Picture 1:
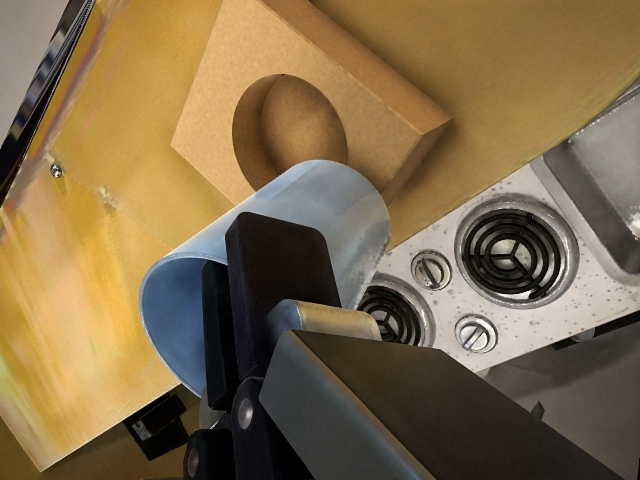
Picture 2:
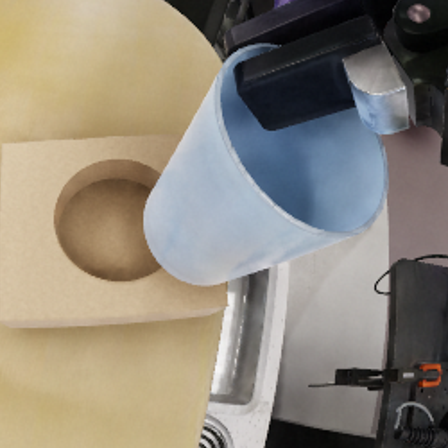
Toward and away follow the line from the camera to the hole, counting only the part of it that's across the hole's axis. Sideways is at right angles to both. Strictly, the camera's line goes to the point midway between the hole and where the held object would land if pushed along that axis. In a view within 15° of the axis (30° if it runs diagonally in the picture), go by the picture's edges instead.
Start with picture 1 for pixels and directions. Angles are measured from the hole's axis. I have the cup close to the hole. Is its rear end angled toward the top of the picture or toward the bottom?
Bottom

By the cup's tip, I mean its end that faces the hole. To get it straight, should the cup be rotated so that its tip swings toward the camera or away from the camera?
Toward the camera

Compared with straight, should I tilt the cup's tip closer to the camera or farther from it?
Closer to the camera.

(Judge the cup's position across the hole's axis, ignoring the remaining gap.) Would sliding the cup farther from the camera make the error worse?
No

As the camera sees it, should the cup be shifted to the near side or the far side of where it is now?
the far side

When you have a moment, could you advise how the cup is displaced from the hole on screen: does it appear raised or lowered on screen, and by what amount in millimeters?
Lowered, 27.5 mm

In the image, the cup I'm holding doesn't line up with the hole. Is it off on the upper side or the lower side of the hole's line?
lower

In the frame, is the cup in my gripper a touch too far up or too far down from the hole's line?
down
